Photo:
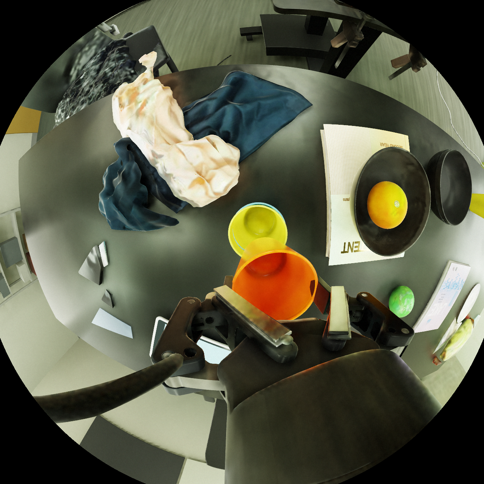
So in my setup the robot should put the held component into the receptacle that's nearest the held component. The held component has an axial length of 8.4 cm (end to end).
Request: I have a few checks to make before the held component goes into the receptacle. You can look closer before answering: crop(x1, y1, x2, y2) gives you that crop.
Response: crop(200, 160, 370, 330)
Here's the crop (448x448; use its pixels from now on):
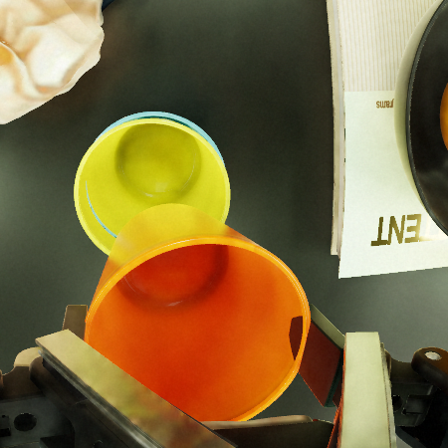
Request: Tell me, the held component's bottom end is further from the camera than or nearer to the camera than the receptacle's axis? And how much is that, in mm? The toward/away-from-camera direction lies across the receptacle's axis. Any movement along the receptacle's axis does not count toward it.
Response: further, 26.0 mm
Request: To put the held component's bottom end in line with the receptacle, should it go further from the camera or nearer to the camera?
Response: nearer
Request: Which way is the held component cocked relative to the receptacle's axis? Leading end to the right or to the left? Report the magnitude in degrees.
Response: left, 8°
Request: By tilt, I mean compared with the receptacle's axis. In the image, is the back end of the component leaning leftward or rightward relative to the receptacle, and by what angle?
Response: Rightward, 8°
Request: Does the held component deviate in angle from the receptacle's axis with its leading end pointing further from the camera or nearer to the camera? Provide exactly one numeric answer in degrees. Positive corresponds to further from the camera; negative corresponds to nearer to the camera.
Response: 4
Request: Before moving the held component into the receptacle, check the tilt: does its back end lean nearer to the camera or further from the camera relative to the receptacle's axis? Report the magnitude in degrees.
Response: nearer, 4°
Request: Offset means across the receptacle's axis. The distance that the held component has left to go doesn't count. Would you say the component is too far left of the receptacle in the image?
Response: No
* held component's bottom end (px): [169, 257]
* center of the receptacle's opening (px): [151, 197]
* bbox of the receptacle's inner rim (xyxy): [78, 123, 225, 265]
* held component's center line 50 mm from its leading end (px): [184, 303]
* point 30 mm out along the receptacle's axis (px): [147, 218]
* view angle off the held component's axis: 22°
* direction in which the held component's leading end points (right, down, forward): [-0.01, -0.28, 0.96]
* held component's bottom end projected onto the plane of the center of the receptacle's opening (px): [169, 248]
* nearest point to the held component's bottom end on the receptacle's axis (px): [150, 204]
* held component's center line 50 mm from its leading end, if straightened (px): [166, 310]
